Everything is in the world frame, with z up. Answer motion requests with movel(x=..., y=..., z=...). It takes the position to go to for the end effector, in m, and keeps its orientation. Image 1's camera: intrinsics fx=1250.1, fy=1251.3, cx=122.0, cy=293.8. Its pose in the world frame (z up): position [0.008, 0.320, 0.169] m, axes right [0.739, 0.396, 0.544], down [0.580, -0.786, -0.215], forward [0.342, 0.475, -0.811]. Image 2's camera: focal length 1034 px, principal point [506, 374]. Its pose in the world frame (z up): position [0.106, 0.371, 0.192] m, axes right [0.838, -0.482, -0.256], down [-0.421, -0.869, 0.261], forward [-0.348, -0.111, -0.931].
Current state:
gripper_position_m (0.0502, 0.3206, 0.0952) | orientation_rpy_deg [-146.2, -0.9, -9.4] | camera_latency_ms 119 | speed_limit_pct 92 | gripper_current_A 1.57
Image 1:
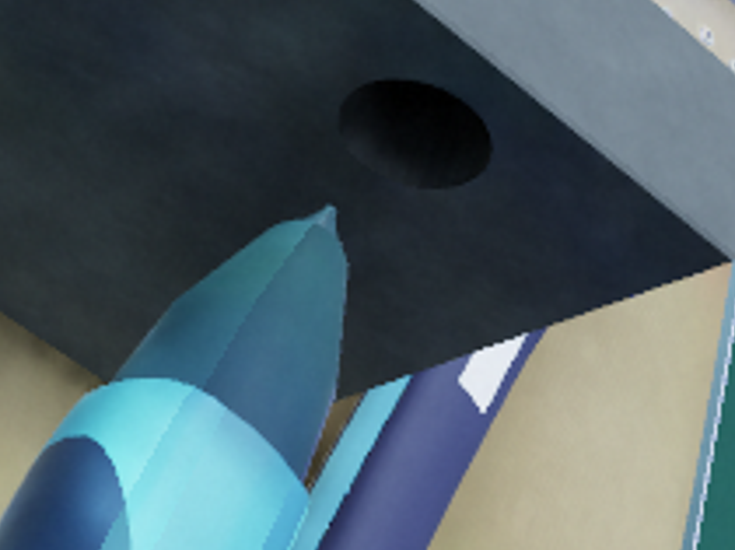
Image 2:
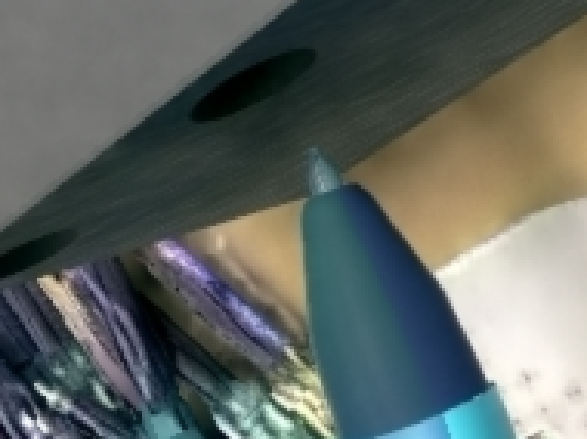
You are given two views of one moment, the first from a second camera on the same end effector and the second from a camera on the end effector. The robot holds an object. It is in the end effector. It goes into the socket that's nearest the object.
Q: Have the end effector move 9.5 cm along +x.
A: movel(x=0.1452, y=0.3206, z=0.0952)
